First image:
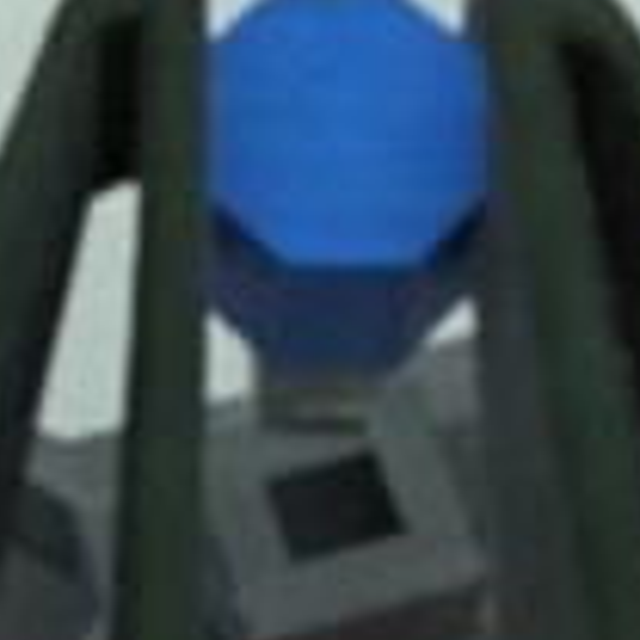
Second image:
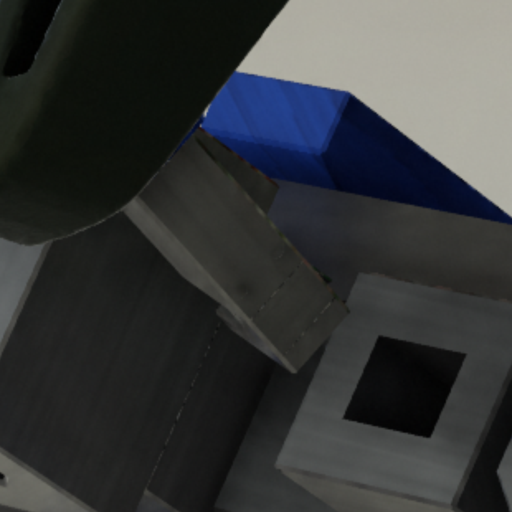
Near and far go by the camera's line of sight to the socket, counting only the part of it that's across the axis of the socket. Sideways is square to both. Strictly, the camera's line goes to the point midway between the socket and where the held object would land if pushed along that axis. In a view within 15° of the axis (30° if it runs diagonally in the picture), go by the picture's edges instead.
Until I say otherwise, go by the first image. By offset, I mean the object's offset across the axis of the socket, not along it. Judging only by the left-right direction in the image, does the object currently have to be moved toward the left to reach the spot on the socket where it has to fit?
No
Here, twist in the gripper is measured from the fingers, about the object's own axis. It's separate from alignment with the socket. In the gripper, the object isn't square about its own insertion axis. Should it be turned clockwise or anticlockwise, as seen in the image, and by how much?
clockwise, 2.8°
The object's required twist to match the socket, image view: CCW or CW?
CCW
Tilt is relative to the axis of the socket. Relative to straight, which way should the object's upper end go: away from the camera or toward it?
Its upper end should go away from the camera.
